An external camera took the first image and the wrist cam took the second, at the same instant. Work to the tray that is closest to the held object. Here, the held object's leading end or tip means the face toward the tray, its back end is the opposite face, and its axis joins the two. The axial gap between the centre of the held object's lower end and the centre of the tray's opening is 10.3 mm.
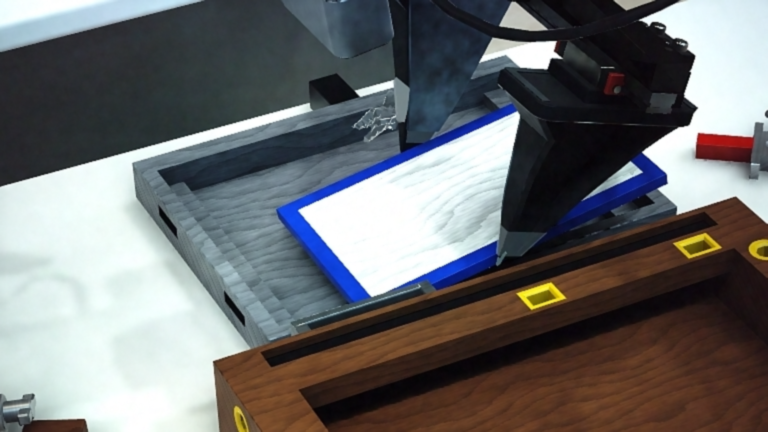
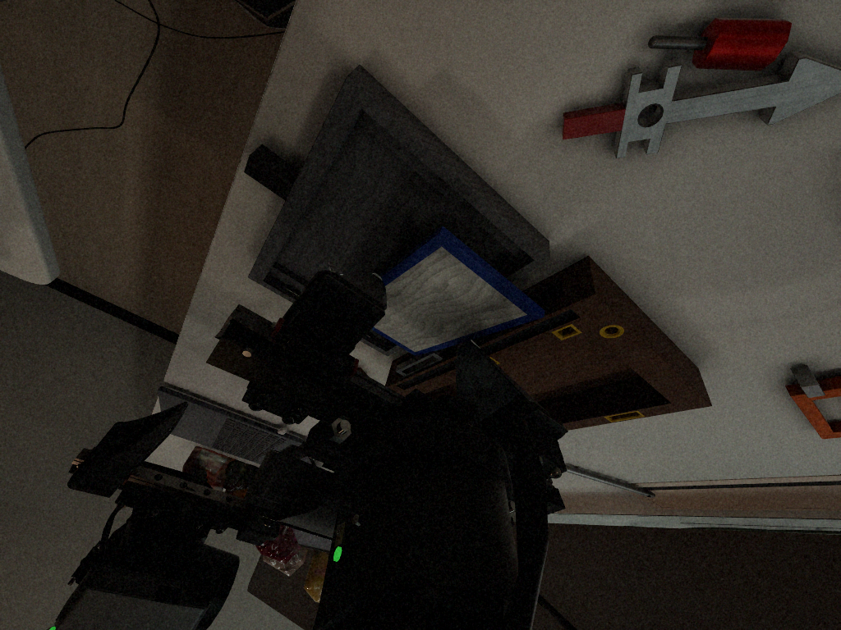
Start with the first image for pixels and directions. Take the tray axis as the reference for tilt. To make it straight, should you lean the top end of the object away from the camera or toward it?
away

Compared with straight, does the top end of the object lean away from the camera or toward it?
toward

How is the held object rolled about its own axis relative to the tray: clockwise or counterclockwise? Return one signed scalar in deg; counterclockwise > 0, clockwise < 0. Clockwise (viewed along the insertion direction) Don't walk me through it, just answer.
-1

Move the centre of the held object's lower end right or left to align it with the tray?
left

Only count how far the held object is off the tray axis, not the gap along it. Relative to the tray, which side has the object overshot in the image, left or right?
Right

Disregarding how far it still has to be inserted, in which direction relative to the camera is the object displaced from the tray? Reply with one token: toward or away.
toward

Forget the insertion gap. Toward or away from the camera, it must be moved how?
Away from the camera

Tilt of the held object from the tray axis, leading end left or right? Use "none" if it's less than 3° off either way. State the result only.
right

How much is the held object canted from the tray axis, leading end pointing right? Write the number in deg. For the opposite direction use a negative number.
8
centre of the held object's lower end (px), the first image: [470, 202]
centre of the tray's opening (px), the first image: [401, 186]
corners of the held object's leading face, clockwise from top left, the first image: [278, 219], [562, 91], [668, 184], [367, 326]
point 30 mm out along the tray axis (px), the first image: [399, 116]
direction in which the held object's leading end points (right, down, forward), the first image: [0.17, 0.77, 0.61]
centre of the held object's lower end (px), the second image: [427, 306]
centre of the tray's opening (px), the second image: [378, 272]
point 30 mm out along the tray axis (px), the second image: [363, 308]
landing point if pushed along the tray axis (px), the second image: [430, 294]
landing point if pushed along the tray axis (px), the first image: [470, 226]
